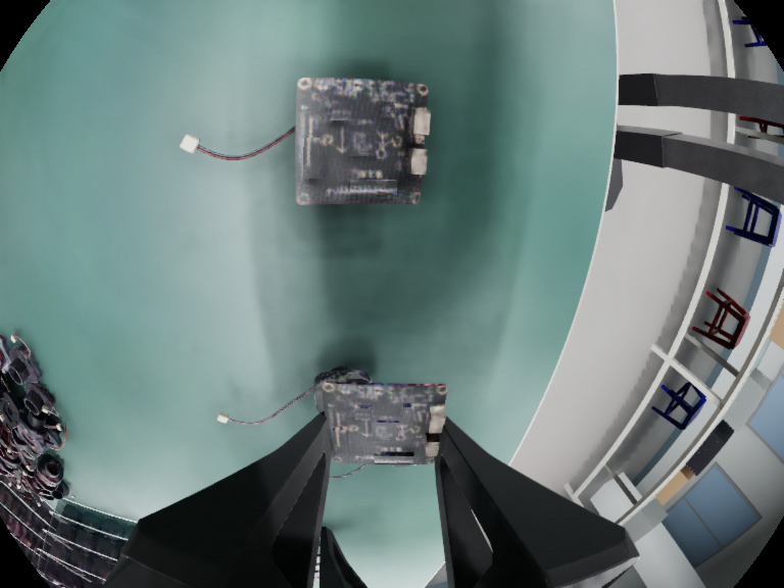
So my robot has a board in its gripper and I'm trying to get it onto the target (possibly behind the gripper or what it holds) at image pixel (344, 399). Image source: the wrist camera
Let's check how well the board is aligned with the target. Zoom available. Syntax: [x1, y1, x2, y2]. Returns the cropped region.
[260, 250, 500, 490]
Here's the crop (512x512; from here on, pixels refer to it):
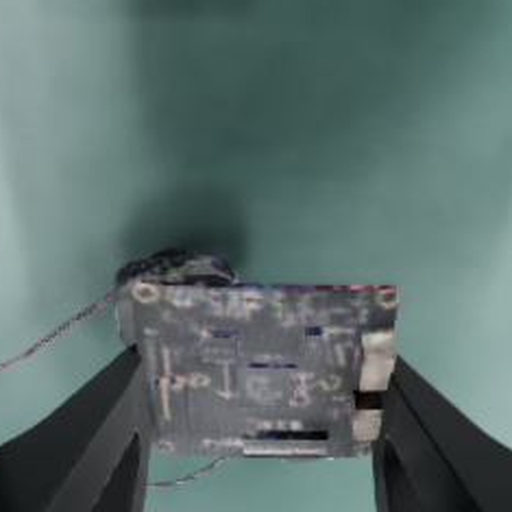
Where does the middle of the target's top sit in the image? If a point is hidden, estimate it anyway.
[178, 319]
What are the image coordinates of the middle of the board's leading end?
[262, 375]
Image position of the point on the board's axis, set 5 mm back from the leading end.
[262, 398]
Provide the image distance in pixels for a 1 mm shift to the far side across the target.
3.5
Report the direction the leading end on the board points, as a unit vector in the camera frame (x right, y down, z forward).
[-0.01, -0.35, 0.94]
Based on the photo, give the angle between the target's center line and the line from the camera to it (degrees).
45°
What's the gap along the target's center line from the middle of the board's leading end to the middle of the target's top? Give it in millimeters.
28.2 mm
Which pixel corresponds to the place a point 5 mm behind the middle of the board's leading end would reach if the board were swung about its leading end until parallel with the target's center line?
[269, 399]
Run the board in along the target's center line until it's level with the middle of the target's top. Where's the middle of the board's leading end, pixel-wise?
[233, 262]
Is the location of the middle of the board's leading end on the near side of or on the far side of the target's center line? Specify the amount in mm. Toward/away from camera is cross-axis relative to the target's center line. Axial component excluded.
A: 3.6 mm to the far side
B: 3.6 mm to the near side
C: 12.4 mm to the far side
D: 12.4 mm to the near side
D
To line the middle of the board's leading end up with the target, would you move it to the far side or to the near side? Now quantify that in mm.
far side, 12.4 mm
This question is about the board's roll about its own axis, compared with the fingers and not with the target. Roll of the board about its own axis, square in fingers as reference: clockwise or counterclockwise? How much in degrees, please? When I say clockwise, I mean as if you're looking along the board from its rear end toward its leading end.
0°
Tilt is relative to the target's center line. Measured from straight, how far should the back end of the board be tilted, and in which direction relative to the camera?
7°, away from the camera
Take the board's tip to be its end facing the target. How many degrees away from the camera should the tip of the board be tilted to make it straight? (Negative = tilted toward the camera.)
-7°
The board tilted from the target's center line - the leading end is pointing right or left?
right
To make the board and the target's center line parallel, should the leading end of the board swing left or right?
left
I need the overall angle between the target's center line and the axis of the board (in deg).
13°
